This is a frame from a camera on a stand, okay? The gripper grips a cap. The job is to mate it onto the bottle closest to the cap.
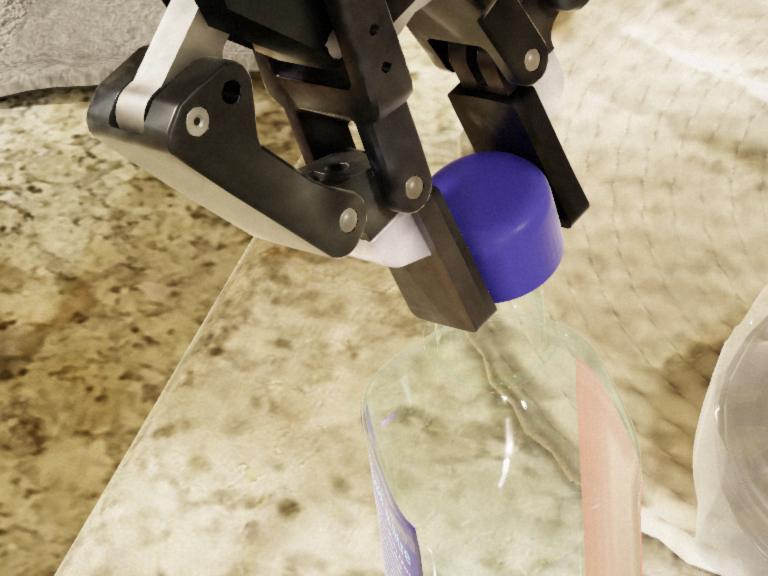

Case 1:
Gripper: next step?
Tilt the cap's upper end 7.2 deg to the right, pivoting on its leading end. Move the cap 2.8 mm to the left and 2.5 mm toward the viewer. Then slide it straight on.
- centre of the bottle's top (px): (487, 291)
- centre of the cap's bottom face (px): (496, 253)
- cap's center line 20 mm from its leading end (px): (480, 192)
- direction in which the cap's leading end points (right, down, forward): [0.21, 0.67, 0.71]
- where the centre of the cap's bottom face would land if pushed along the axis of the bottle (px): (498, 282)
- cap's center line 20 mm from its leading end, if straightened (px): (491, 189)
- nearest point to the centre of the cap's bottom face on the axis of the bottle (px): (484, 262)
